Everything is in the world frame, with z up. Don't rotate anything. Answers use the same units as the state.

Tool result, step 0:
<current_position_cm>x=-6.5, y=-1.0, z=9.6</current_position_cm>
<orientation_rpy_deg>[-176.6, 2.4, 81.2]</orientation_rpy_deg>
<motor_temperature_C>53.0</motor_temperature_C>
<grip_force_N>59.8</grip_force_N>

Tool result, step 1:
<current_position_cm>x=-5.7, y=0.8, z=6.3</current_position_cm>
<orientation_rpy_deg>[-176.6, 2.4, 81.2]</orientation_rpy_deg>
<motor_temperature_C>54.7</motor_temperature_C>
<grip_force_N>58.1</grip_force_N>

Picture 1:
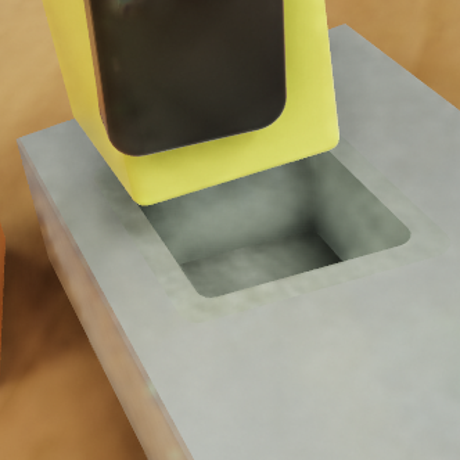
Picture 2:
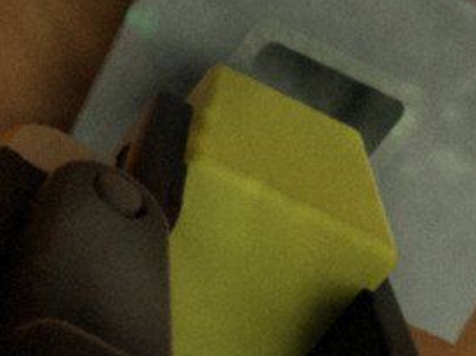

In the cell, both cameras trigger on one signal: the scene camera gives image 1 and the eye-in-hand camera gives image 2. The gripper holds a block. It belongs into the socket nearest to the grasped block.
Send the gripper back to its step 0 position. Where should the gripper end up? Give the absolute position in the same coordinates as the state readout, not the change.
x=-6.5, y=-1.0, z=9.6

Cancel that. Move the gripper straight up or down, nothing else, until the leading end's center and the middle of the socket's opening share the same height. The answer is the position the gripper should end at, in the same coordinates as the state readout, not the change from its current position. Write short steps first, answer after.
Now at x=-5.7, y=0.8, z=6.3
Move by x=0.0, y=0.0, z=-0.9
x: -5.7 + 0.0 = -5.7
y: 0.8 + 0.0 = 0.8
z: 6.3 - 0.9 = 5.4
=> x=-5.7, y=0.8, z=5.4

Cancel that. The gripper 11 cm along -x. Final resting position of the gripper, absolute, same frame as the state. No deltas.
x=-16.7, y=0.8, z=6.3

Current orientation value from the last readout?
[-176.6, 2.4, 81.2]
